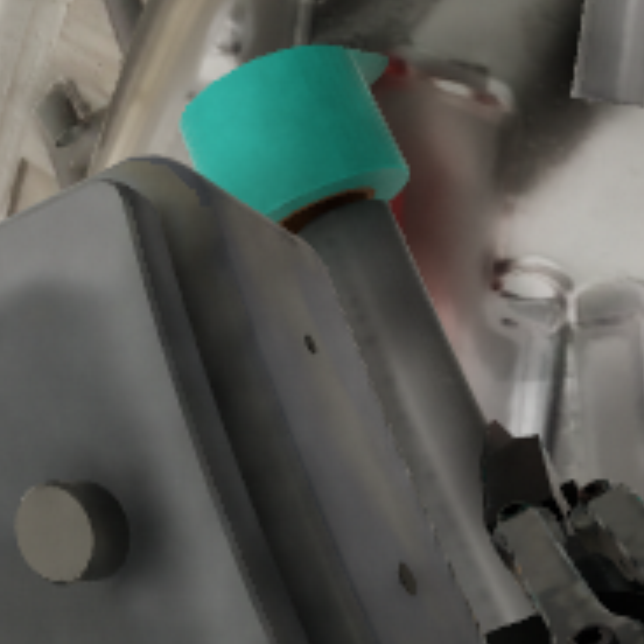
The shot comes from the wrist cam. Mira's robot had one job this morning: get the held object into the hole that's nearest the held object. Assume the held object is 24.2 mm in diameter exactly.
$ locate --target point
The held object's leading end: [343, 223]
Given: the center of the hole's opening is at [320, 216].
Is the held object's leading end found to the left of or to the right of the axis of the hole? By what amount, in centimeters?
right, 0.4 cm
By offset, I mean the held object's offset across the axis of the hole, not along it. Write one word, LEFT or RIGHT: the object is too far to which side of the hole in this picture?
RIGHT
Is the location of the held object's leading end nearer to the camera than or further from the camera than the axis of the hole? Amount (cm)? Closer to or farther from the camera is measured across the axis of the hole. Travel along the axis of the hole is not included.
Can't tell exactly from this view: probably between 0.8 cm nearer and 0.7 cm further. A closer look or another angle would help.
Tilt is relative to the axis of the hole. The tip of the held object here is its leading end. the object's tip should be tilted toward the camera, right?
yes
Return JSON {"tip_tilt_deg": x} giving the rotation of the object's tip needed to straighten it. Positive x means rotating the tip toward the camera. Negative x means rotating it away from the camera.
{"tip_tilt_deg": 6}
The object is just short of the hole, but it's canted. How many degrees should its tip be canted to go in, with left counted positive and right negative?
+3°
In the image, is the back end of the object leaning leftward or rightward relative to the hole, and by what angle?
Leftward, 3°
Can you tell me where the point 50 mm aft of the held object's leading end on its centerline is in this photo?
[424, 414]
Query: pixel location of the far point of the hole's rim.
[326, 226]
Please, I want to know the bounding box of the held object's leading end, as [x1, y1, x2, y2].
[296, 199, 389, 246]
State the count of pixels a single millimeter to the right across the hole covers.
4.1
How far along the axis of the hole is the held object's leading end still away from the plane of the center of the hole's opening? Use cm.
0.4 cm
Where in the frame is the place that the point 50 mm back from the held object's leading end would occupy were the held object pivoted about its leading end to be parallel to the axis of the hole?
[435, 410]
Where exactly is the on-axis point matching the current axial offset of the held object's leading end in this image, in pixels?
[327, 231]
